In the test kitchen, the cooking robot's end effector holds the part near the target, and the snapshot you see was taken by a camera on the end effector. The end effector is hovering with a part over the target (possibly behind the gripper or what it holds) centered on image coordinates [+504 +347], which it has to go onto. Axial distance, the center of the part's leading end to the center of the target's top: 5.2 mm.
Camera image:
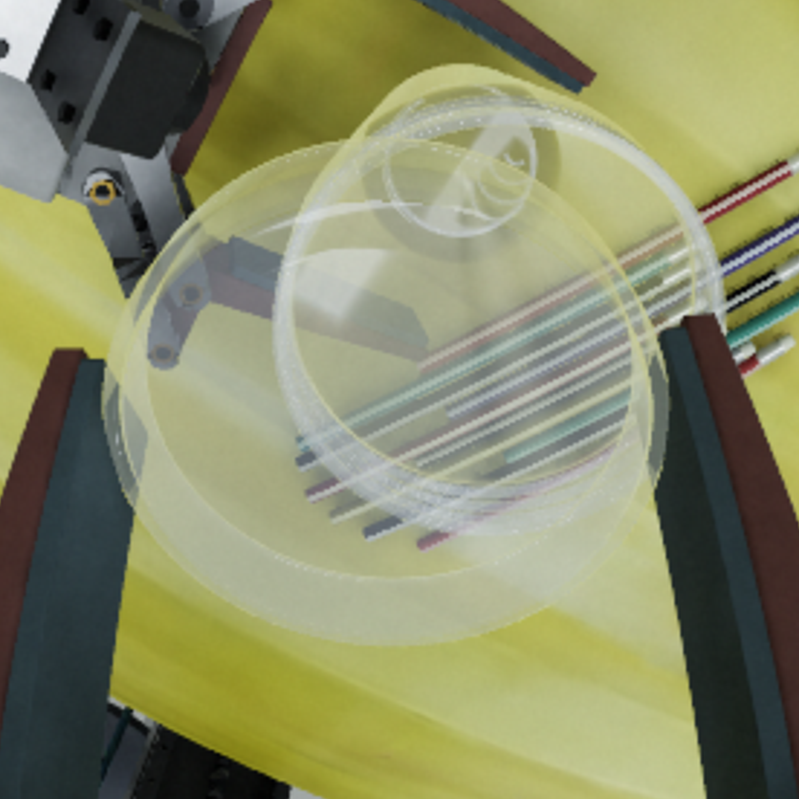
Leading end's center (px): (386, 397)
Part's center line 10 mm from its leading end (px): (383, 438)
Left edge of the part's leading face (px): (138, 401)
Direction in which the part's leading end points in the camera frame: [0.03, -0.32, 0.95]
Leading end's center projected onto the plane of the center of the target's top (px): (389, 382)
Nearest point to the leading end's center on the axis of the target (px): (508, 362)
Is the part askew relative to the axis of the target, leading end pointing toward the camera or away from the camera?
Toward
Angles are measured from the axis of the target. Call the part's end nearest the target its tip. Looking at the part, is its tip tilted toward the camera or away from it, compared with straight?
toward
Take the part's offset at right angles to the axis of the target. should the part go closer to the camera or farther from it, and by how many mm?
closer to the camera, 5 mm
